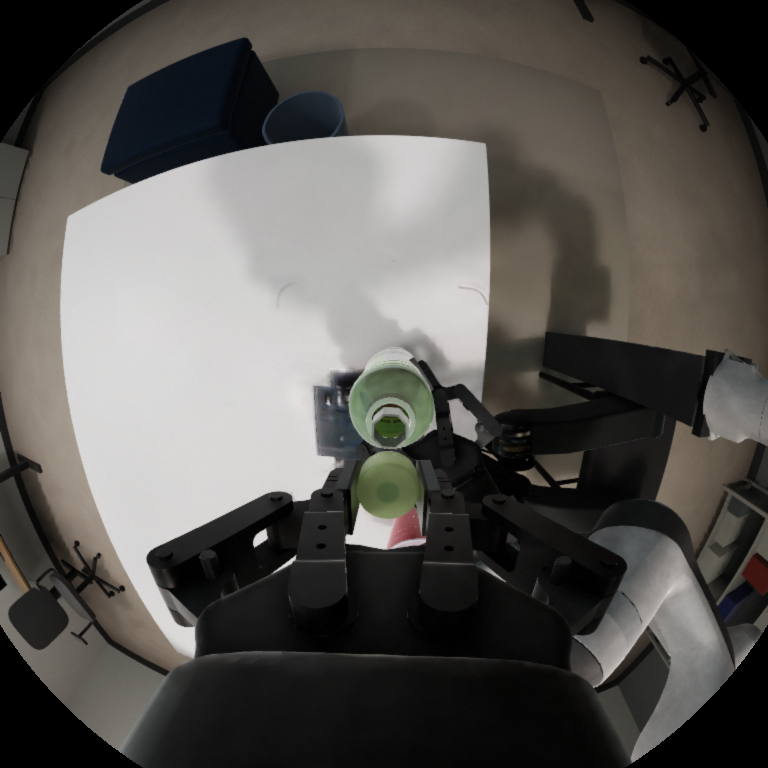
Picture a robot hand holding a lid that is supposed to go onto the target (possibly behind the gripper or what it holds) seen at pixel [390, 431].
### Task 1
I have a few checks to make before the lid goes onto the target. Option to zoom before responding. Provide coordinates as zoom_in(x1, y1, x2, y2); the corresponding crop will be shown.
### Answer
zoom_in(320, 360, 470, 510)
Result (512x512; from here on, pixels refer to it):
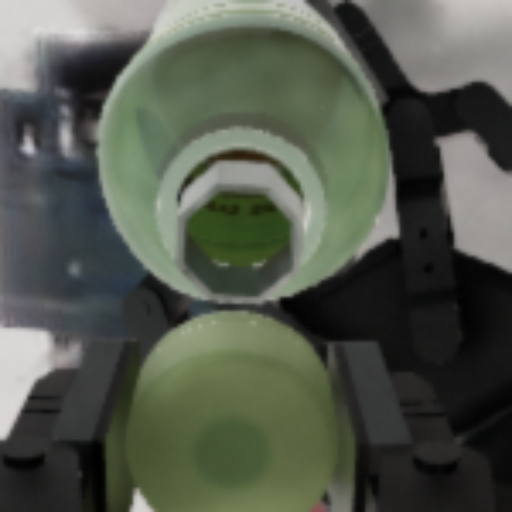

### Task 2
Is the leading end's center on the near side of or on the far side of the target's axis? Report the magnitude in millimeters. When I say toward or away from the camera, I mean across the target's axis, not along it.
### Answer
far side, 11 mm

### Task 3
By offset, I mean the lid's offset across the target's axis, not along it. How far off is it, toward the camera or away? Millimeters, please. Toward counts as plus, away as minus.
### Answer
-11 mm

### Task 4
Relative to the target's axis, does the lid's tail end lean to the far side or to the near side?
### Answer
near side

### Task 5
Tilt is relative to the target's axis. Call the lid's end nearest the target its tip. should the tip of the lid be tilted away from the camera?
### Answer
no

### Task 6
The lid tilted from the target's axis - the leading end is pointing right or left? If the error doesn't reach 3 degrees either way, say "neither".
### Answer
neither
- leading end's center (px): [233, 404]
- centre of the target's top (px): [239, 245]
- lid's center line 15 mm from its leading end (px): [232, 444]
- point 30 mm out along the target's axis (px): [236, 315]
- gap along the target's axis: 37 mm
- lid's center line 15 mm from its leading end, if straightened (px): [231, 457]
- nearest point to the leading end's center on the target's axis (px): [235, 335]
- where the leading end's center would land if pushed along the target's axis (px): [237, 305]
